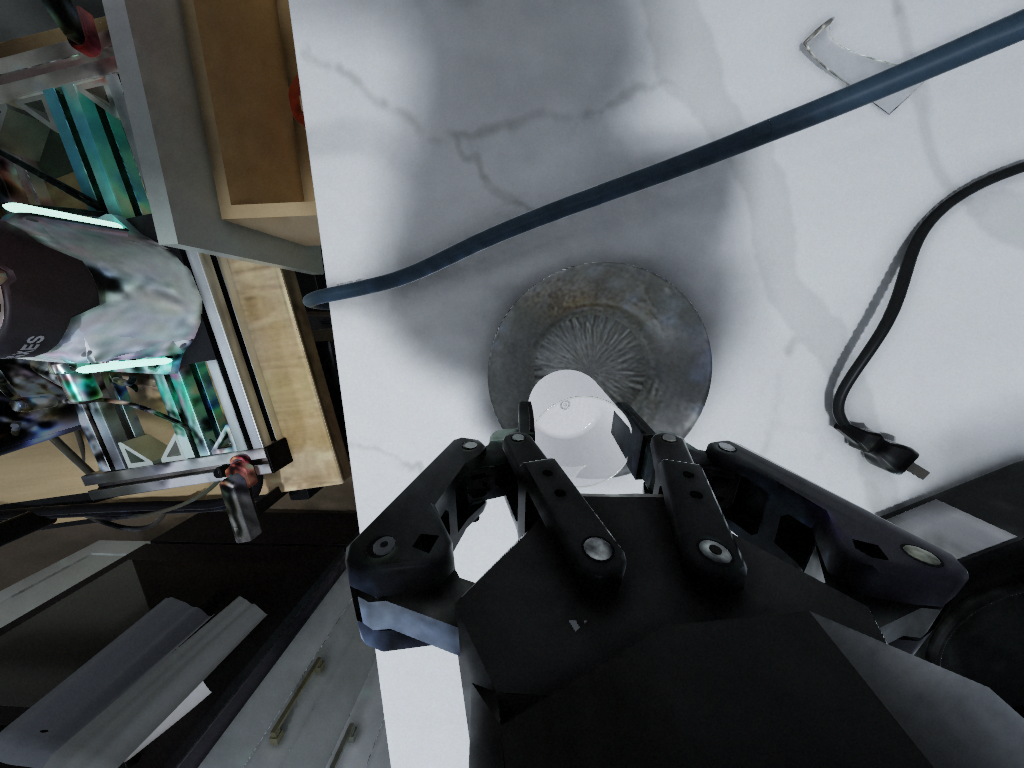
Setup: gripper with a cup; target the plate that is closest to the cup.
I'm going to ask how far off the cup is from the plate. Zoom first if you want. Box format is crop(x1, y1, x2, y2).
crop(360, 90, 900, 630)
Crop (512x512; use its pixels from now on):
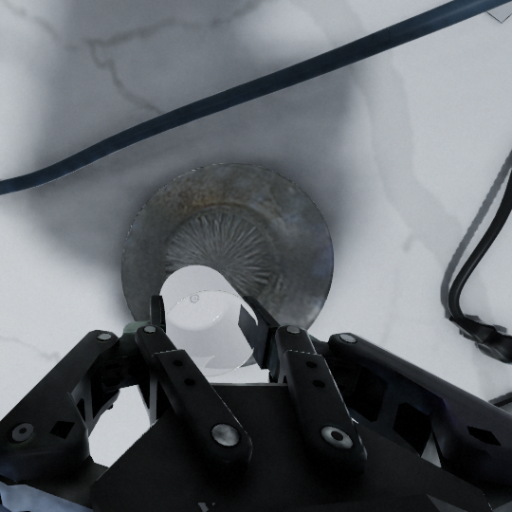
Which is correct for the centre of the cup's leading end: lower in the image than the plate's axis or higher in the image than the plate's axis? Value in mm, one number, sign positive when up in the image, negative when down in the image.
-15.1
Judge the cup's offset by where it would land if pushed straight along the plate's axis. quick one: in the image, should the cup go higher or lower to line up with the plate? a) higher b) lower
a
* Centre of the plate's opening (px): (224, 273)
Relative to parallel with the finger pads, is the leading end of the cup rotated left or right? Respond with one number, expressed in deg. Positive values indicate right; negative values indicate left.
+0.3
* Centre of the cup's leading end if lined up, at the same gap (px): (226, 274)
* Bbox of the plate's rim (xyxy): [123, 164, 330, 366]
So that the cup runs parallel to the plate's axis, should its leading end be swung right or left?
Right
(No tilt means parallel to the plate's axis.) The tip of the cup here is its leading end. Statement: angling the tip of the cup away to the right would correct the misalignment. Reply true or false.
true
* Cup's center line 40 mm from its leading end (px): (206, 327)
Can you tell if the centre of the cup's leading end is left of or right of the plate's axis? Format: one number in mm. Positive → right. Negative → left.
-19.0
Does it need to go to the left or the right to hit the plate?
right
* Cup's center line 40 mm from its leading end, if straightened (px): (202, 319)
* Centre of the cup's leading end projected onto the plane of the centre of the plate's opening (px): (193, 295)
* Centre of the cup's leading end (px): (194, 298)
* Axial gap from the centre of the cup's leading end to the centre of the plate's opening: 5.1 mm
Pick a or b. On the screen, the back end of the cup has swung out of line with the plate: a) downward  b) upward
a
